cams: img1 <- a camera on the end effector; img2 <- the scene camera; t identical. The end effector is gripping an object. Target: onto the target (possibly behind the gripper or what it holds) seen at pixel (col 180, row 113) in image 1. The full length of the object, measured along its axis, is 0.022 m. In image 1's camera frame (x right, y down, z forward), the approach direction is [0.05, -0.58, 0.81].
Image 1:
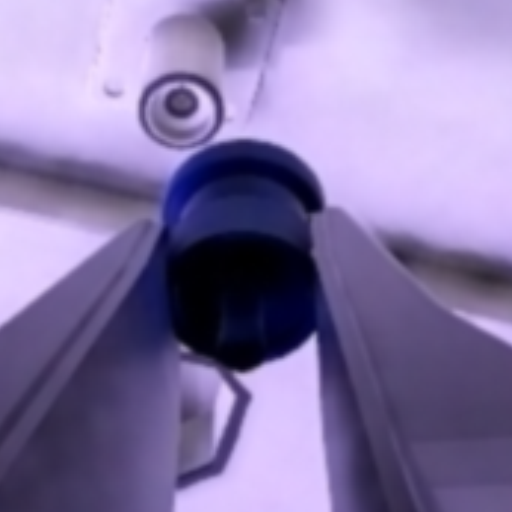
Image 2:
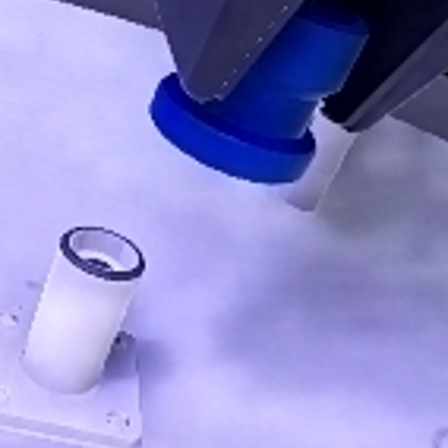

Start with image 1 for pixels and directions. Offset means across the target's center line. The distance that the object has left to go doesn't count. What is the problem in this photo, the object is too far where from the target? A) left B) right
B
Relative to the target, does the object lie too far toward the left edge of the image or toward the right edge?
It lies too far toward the right edge.
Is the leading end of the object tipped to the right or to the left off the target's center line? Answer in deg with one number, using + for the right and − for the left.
0
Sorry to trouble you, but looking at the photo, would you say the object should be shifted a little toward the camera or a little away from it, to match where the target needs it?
toward
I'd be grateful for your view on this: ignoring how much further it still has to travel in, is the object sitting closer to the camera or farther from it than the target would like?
farther
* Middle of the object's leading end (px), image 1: (244, 207)
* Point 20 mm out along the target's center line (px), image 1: (174, 220)
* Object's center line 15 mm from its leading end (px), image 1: (245, 305)
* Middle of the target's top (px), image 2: (104, 249)
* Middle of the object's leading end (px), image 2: (226, 141)
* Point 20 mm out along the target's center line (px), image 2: (181, 59)
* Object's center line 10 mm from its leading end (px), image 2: (273, 42)
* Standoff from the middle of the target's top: 14.3 mm
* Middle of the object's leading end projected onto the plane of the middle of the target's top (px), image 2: (168, 269)
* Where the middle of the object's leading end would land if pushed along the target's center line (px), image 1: (242, 132)
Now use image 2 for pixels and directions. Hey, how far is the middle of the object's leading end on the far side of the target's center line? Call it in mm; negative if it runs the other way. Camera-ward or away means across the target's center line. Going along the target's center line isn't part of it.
1.1
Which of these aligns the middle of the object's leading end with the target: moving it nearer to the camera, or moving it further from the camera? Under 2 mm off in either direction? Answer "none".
none
